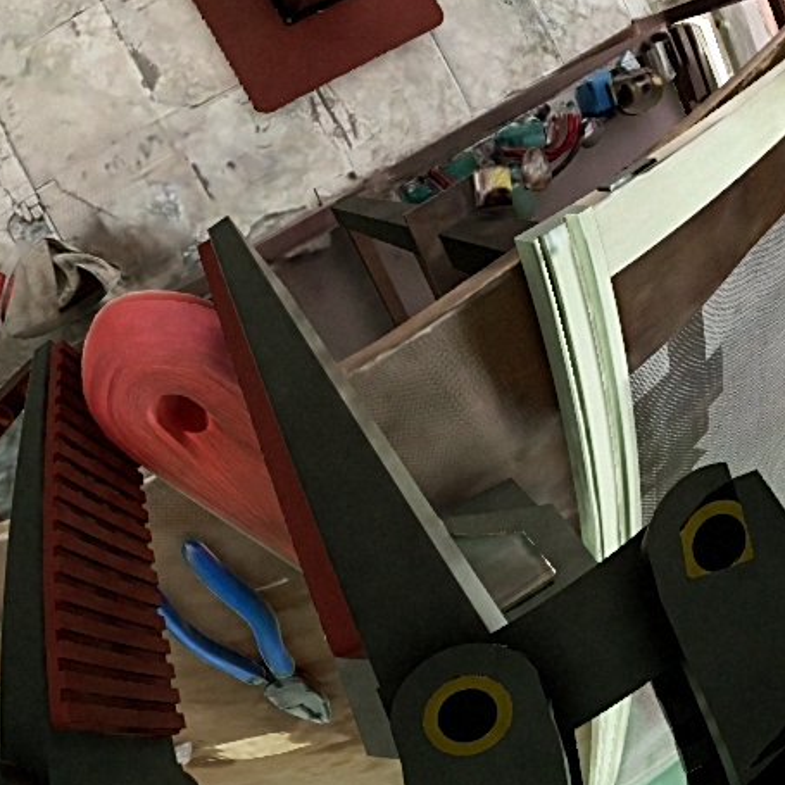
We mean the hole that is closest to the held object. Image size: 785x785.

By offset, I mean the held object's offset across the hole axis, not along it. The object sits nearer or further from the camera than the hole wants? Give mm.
Nearer, 1.4 mm.
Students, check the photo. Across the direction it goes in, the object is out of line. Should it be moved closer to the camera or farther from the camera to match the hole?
Farther
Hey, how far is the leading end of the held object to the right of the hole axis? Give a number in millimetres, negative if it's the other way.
0.5
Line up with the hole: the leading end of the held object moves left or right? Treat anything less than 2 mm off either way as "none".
none
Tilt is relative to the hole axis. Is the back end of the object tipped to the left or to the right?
left
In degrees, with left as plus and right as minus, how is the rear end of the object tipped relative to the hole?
+7°
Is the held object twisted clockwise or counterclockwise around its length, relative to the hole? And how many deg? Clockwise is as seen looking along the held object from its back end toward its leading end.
Clockwise, 2°
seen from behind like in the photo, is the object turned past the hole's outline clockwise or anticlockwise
clockwise
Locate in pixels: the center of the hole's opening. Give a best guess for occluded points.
(472, 631)
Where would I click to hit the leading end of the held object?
(470, 625)
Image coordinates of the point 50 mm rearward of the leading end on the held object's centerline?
(434, 600)
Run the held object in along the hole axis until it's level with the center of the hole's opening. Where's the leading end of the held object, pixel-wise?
(474, 632)
